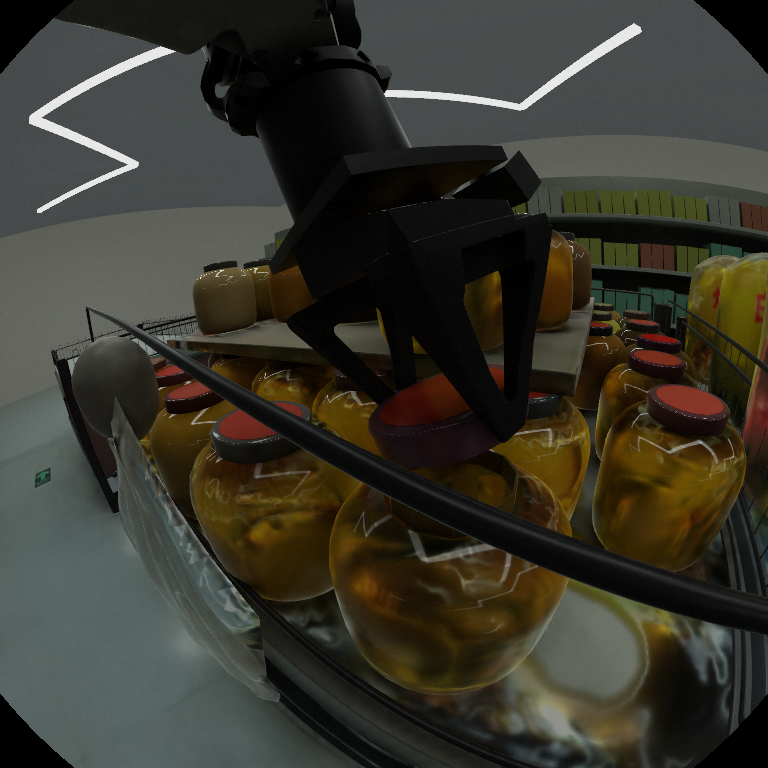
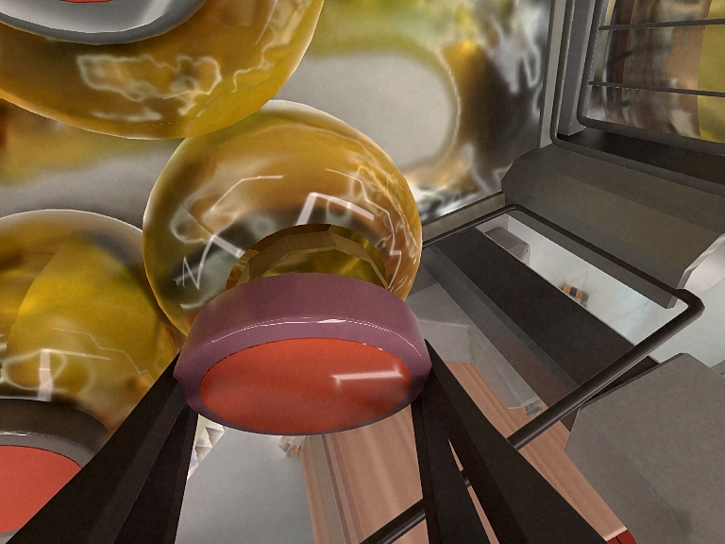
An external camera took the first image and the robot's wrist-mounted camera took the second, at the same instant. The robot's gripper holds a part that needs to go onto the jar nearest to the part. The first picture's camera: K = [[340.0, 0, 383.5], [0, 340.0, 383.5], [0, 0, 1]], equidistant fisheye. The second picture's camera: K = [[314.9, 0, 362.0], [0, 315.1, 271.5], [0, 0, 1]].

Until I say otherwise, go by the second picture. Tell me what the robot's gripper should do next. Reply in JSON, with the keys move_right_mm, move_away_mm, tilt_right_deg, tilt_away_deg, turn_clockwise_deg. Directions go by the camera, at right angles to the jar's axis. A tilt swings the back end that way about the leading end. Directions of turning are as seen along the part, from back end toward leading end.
{"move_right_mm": 5.2, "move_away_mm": 6.5, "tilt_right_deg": 14, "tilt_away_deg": -8, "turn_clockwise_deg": 0}
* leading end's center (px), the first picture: (451, 422)
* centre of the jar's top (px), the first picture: (452, 474)
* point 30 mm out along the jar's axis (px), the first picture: (452, 415)
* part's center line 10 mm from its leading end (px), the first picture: (445, 403)
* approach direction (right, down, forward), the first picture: [0.09, 0.94, 0.32]
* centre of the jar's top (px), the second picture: (316, 314)
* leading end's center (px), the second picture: (311, 350)
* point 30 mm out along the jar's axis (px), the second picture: (335, 374)
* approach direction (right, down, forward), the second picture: [-0.32, -0.55, 0.77]
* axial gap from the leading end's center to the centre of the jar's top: 22.7 mm
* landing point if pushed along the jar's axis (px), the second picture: (299, 306)
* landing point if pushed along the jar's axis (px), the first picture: (451, 464)
